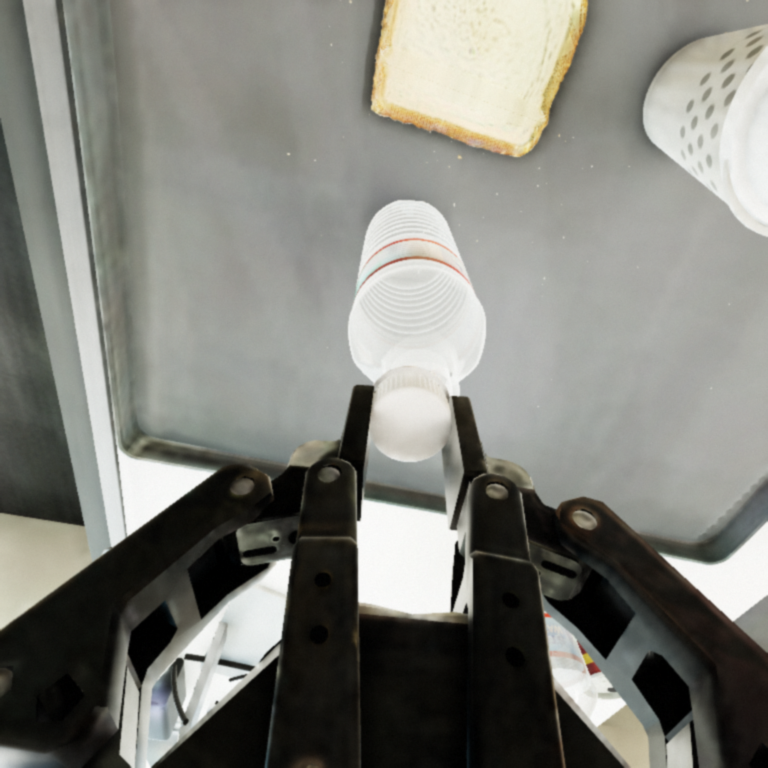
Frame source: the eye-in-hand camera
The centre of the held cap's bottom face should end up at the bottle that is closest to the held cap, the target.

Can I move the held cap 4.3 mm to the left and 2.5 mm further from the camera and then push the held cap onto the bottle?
Not yet. That move goes the wrong way. Swing the held cap's rear end 11° further from the camera, pivoting on its leading end. Shift the held cap 4.3 mm to the right and 2.5 mm further from the camera. Then slide it straight on.
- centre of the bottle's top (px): (420, 395)
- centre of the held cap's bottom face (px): (408, 404)
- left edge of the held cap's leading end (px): (367, 406)
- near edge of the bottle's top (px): (419, 368)
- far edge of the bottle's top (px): (421, 420)
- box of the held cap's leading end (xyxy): [367, 365, 449, 440]
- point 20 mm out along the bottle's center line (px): (423, 431)
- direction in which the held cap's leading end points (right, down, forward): [0.02, -0.38, 0.93]
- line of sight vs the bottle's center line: 35°
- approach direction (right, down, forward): [0.03, -0.55, 0.83]
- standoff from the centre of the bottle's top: 8.4 mm
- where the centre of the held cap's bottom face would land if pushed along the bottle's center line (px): (408, 389)
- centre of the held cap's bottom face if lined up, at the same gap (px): (421, 409)
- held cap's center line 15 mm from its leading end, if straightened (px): (409, 433)
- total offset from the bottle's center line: 5.0 mm
